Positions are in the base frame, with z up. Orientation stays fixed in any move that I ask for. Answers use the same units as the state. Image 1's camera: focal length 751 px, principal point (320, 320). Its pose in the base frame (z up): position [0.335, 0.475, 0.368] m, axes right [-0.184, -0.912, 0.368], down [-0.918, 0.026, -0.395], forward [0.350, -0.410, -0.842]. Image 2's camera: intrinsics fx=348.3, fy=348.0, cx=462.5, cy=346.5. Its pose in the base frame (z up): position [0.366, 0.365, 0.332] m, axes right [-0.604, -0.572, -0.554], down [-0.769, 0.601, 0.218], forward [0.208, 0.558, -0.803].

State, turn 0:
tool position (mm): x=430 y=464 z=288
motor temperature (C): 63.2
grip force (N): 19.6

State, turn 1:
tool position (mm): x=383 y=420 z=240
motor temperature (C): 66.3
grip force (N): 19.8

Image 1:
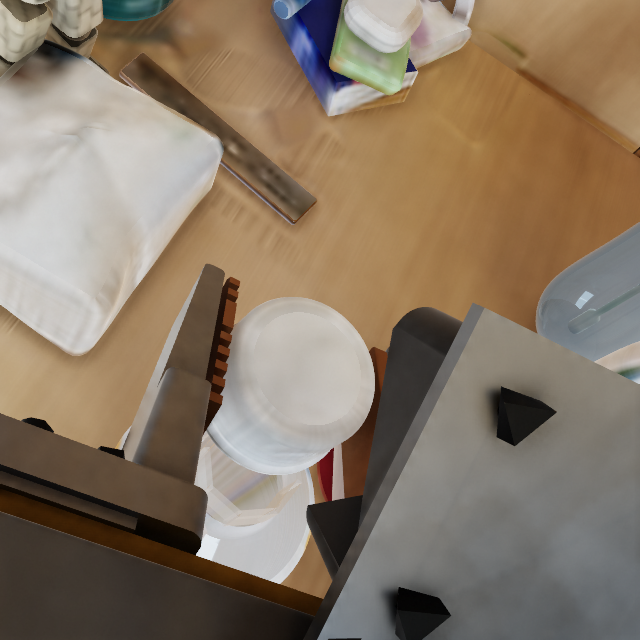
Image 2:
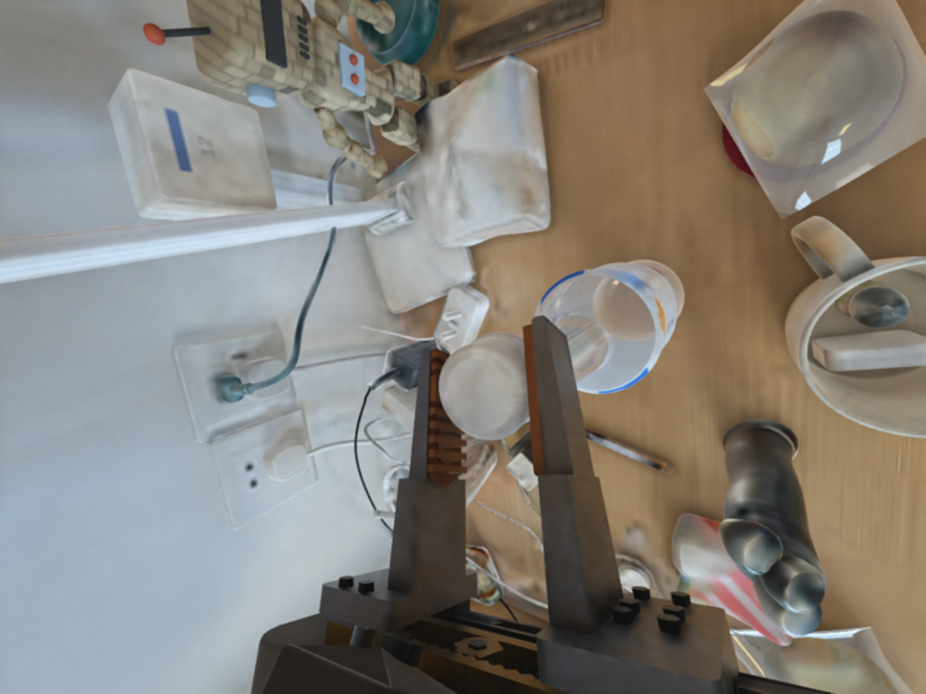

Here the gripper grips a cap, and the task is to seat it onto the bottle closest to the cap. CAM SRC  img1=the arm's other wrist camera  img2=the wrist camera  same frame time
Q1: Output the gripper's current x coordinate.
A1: 383 mm

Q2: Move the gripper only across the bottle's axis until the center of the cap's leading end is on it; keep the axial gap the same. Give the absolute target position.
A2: x=377 y=413 z=240

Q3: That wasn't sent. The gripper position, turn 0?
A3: x=430 y=464 z=288
